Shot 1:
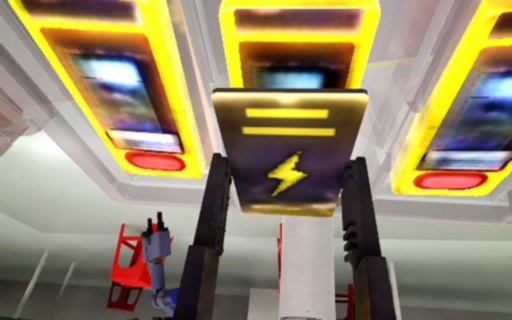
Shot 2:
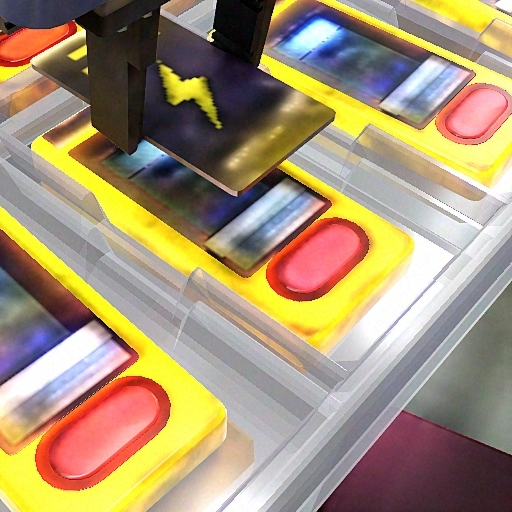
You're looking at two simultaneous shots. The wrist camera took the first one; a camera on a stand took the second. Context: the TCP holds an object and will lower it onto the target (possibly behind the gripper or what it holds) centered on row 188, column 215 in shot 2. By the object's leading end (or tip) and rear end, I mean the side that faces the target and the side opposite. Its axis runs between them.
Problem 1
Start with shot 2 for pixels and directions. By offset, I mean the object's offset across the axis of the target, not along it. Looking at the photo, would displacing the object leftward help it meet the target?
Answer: No
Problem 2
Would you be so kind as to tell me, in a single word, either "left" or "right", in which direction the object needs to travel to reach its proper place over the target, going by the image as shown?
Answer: right
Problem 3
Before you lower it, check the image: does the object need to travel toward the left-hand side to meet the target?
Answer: No
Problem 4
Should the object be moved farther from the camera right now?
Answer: No
